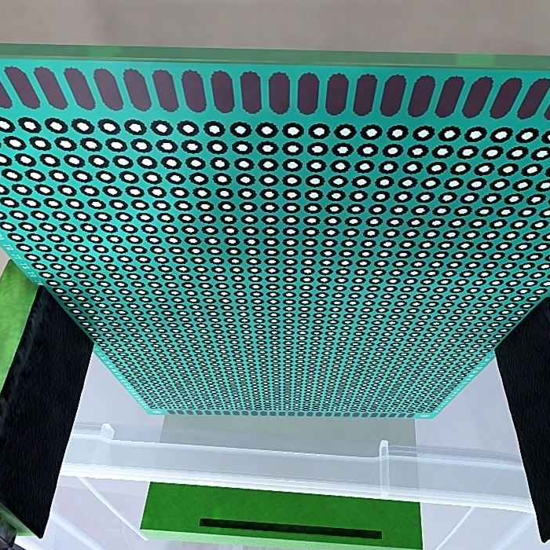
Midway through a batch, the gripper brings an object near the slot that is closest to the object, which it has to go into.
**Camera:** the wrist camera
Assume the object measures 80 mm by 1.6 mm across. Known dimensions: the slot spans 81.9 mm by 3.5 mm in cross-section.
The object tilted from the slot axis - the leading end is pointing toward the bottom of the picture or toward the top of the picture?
Up
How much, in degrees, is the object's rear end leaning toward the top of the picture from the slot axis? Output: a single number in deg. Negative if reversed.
-10.1
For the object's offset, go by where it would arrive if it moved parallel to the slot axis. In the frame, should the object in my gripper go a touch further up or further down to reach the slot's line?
down
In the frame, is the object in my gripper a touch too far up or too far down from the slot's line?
up
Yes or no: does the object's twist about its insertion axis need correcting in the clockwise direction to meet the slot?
Yes
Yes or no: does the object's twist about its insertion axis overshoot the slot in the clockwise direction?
No
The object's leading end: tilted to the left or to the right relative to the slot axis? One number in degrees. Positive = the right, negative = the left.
-0.9
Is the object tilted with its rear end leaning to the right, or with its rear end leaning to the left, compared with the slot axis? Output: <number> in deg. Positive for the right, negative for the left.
0.9
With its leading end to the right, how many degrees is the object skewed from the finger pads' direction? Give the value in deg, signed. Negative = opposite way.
0.0
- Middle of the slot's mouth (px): [290, 528]
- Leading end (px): [291, 414]
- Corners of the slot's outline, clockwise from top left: [200, 518], [381, 531], [381, 539], [199, 526]
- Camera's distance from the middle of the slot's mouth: 26.7 cm
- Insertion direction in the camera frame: [0.00, 0.59, 0.81]
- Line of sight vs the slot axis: 13.5°
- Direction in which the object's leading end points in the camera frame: [-0.02, 0.44, 0.90]
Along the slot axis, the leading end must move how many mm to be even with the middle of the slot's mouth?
Hard to tell when looking along the axis: roughly 96 to 124 mm. A side view would help.
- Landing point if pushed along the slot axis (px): [291, 521]
